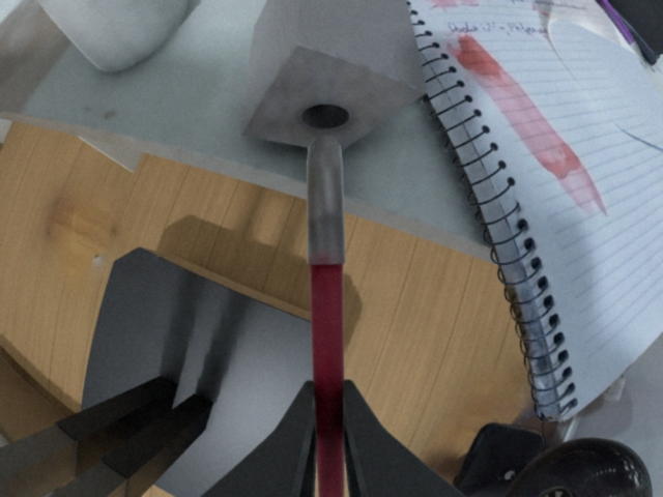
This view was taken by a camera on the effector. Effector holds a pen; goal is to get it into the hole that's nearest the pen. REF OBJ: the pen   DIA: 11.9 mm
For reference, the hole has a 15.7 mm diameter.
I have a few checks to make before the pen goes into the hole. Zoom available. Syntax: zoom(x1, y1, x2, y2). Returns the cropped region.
zoom(230, 60, 430, 260)
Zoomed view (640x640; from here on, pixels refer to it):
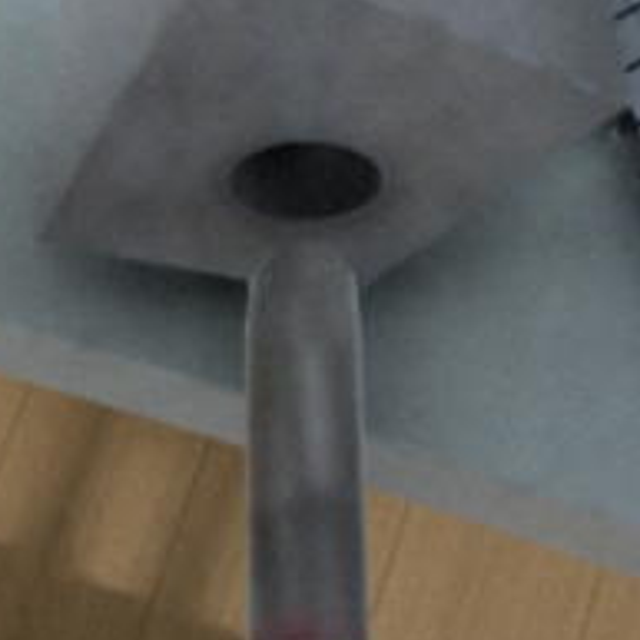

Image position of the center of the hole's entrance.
(305, 182)

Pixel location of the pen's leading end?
(302, 245)

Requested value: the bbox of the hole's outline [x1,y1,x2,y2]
[228, 141, 381, 219]

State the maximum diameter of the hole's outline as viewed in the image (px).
154 px

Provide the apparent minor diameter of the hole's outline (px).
78 px

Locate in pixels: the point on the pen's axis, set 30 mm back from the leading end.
(306, 541)

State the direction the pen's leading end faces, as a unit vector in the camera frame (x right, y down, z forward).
[-0.02, -1.00, -0.01]

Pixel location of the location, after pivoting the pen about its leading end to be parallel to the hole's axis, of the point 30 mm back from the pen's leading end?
(307, 536)

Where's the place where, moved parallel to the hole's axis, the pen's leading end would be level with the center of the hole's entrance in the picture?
(301, 185)

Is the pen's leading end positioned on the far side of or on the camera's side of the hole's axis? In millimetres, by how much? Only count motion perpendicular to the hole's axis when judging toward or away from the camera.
far side, 0.4 mm

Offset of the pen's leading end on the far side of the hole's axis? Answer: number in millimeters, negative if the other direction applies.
0.4

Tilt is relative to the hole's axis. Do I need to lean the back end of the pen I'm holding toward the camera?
Yes.

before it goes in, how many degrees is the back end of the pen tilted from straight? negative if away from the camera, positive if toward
-8°
